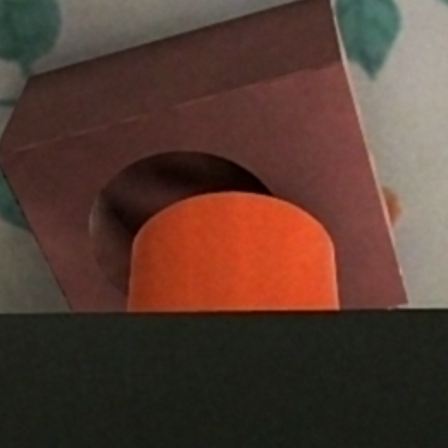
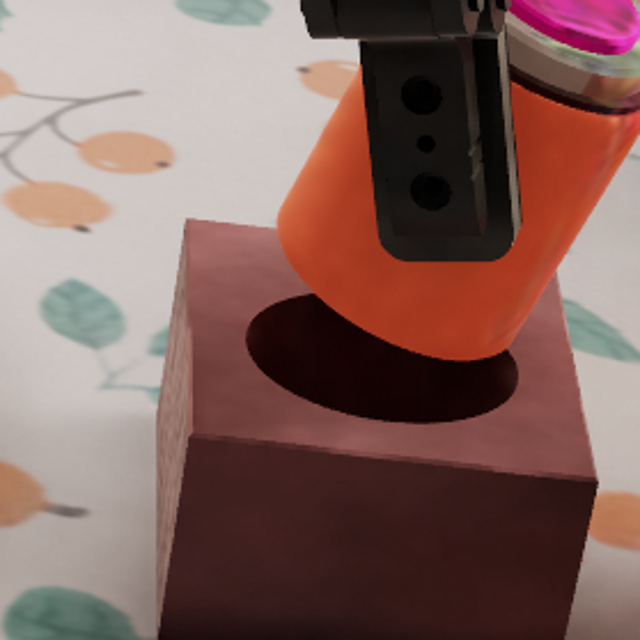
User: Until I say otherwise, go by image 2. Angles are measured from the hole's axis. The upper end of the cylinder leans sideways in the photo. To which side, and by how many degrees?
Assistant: Right, 18°
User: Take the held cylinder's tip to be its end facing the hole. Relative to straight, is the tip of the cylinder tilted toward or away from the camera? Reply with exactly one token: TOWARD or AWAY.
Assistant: AWAY
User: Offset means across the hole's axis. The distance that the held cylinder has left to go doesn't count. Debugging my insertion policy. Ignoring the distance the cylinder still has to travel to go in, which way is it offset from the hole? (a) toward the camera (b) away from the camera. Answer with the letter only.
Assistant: b
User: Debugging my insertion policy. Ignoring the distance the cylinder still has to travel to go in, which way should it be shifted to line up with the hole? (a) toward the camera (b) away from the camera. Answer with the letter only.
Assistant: a
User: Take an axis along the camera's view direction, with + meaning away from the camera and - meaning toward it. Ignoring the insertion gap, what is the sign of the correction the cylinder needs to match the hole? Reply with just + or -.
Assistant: -
